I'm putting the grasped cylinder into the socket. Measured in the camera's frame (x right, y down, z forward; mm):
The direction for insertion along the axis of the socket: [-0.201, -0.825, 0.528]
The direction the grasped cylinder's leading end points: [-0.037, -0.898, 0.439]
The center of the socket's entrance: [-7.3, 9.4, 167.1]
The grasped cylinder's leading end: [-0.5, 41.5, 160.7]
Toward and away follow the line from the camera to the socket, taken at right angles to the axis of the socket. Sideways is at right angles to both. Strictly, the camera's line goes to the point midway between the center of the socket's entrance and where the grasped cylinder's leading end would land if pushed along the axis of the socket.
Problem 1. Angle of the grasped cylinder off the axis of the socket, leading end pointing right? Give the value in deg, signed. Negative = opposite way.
9.8
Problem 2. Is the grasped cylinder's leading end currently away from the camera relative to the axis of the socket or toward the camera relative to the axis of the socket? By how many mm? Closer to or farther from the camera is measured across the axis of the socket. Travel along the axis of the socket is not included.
11.9 mm away
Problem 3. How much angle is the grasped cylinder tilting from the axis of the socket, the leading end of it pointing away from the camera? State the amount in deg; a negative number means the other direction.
-6.0
